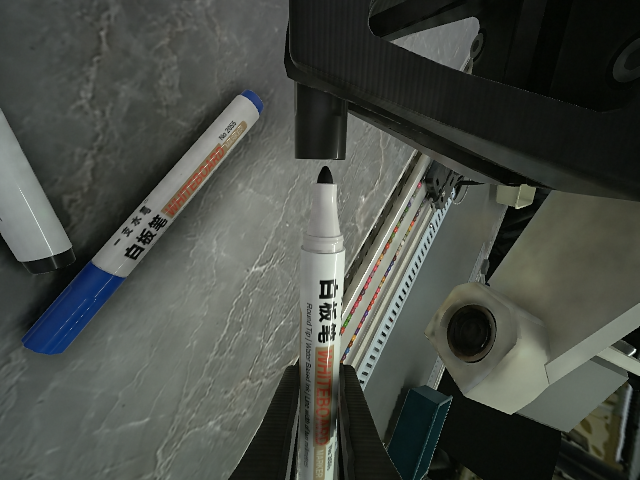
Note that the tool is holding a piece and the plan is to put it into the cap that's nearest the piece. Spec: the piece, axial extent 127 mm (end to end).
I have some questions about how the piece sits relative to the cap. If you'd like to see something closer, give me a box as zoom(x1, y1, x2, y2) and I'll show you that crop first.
zoom(240, 110, 390, 260)
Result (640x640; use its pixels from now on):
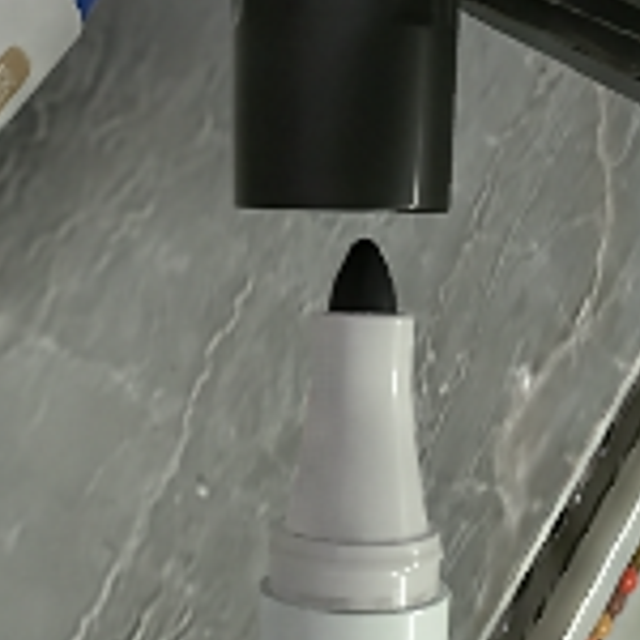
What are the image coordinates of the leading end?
[365, 237]
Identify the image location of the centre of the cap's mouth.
[341, 210]
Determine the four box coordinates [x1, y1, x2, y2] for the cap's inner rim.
[247, 208, 435, 213]
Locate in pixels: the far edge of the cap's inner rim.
[342, 210]
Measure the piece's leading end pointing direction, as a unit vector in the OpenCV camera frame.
[0.03, -0.97, -0.25]
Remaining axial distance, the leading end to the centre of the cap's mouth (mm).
1.6 mm
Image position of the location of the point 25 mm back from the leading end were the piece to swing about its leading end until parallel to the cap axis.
[355, 593]
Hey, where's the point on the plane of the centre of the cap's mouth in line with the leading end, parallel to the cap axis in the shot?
[365, 211]
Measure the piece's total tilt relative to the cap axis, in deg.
4.4 degrees
